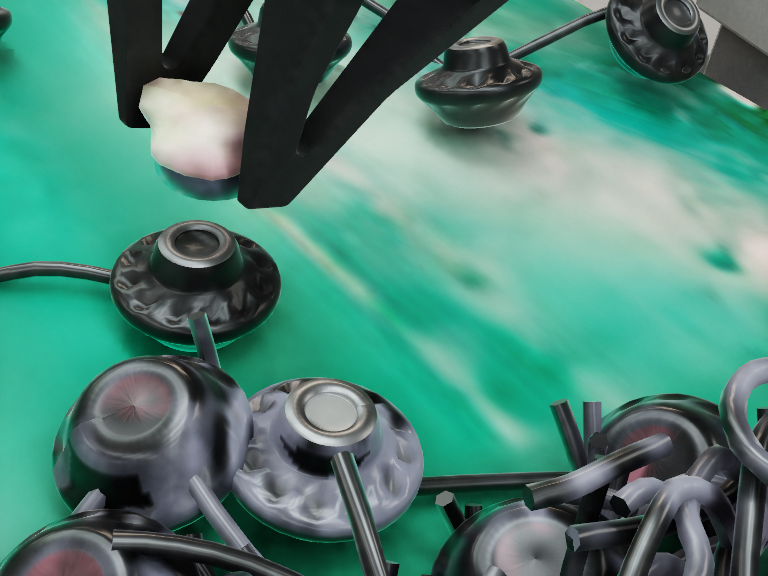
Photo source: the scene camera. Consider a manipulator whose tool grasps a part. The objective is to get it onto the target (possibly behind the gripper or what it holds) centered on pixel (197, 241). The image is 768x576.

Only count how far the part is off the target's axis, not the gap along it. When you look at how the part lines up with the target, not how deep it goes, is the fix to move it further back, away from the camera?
No

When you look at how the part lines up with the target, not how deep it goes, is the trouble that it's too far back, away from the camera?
Yes

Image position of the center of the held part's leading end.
(211, 164)

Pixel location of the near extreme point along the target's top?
(196, 266)

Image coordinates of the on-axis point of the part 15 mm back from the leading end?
(212, 109)

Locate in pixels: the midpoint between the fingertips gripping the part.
(201, 165)

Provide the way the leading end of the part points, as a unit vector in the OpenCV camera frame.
[-0.13, 0.70, 0.70]

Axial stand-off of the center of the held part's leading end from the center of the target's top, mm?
20 mm

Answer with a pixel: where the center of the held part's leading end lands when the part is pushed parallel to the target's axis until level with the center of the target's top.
(210, 234)
